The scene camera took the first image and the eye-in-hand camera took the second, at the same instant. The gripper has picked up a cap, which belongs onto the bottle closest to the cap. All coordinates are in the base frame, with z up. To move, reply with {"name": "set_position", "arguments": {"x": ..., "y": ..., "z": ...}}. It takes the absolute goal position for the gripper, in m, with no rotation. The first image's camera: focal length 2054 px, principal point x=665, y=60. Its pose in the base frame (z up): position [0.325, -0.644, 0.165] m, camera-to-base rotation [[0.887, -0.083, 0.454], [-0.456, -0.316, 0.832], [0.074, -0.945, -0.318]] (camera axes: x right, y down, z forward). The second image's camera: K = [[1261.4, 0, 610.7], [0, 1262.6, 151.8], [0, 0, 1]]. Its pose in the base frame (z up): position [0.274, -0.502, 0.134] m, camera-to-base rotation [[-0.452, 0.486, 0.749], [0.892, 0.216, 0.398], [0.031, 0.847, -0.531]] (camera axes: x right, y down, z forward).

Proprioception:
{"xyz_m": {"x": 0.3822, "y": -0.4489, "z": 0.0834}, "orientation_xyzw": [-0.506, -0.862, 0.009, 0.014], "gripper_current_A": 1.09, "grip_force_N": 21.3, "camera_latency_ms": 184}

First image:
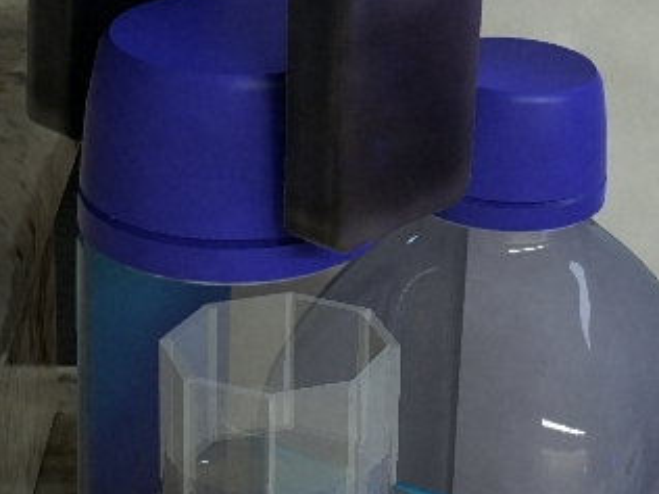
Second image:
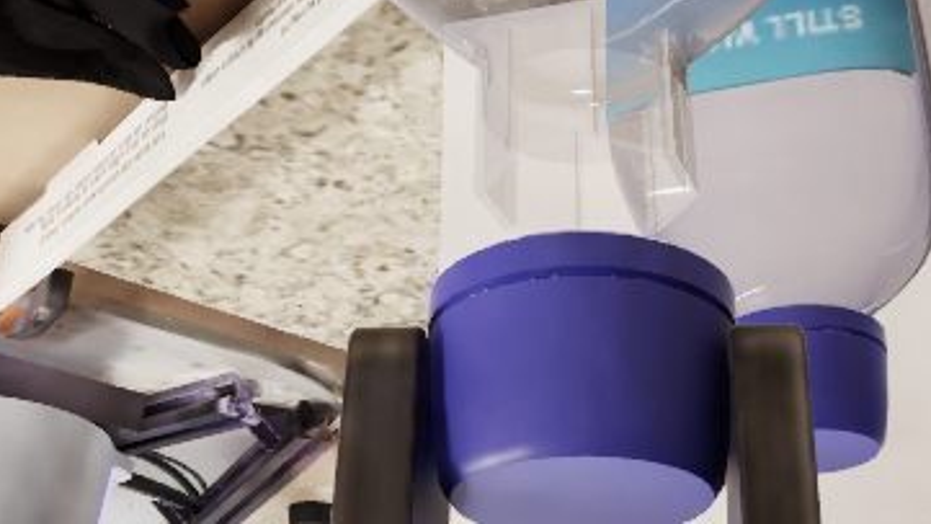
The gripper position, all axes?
{"x": 0.3822, "y": -0.4489, "z": 0.0834}
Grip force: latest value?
21.3 N
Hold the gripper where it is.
{"name": "set_position", "arguments": {"x": 0.3822, "y": -0.4489, "z": 0.0834}}
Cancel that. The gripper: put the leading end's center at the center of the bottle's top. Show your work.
Now at {"x": 0.3822, "y": -0.4489, "z": 0.0834}
Move by {"x": 0.0064, "y": 0.0041, "z": -0.0168}
x: 0.3822 + 0.0064 = 0.3886
y: -0.4489 + 0.0041 = -0.4448
z: 0.0834 - 0.0168 = 0.0666
So: {"name": "set_position", "arguments": {"x": 0.3886, "y": -0.4448, "z": 0.0666}}
